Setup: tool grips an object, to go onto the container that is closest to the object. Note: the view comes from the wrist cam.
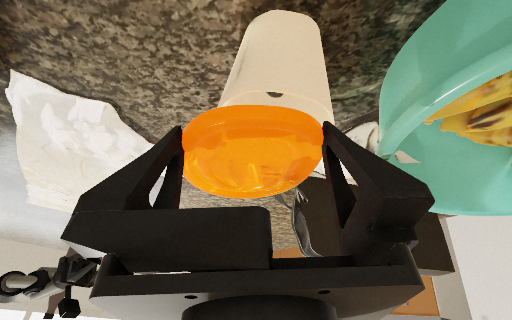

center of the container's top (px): (266, 145)
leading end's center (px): (247, 158)
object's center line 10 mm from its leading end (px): (248, 170)
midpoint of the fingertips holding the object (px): (252, 130)
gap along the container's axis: 15.8 mm
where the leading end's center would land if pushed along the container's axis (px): (250, 141)

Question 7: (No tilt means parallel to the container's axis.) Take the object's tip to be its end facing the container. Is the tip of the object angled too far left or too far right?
Too far left

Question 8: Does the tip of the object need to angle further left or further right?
Further right

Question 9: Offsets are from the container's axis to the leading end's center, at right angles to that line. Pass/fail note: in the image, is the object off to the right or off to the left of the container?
Off to the left

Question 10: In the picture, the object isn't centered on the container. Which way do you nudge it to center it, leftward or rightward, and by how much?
Rightward, 13.1 mm

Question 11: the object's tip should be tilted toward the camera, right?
no

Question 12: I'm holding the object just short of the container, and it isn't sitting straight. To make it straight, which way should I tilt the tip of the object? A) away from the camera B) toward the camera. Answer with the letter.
A

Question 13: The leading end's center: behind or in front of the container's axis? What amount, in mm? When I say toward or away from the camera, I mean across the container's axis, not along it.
in front, 3.4 mm

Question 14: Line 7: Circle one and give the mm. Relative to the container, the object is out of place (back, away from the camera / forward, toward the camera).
Forward, toward the camera, 3.4 mm
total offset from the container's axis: 13.6 mm
